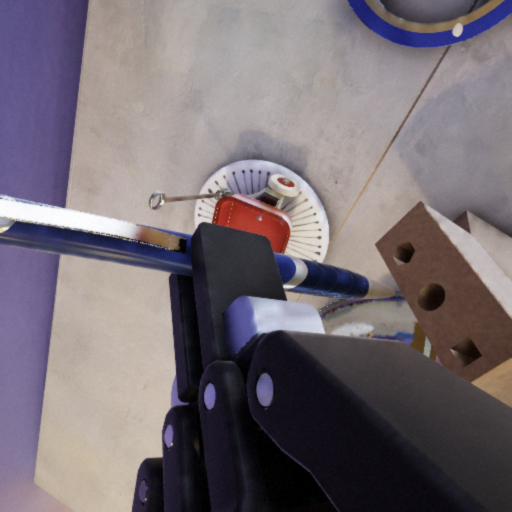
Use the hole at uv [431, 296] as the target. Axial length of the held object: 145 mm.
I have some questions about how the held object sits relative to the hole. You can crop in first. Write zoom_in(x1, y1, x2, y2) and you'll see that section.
zoom_in(242, 180, 512, 450)
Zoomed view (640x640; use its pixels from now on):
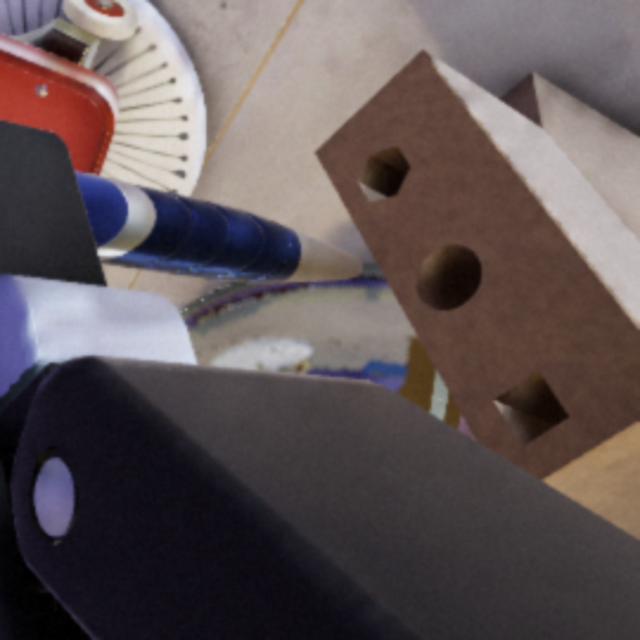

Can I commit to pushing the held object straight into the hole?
Not yet. Tilt the held object's rear end 10.0° toward the top of the picture, pivoting on its leading end. Move the held object 5.1 mm toward the top of the picture and 10.7 mm to the far side. Then guide it straight in.

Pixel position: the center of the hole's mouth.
(448, 277)

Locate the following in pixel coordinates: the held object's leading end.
(355, 268)

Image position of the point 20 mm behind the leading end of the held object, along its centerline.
(256, 249)

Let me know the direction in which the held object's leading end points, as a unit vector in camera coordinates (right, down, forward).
[0.86, 0.17, 0.48]

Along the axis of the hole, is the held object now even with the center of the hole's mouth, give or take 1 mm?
no

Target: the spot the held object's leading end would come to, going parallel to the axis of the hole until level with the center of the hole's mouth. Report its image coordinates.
(483, 327)

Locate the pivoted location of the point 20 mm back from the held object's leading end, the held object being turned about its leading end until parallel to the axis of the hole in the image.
(263, 225)

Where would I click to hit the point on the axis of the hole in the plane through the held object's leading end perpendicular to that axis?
(323, 216)
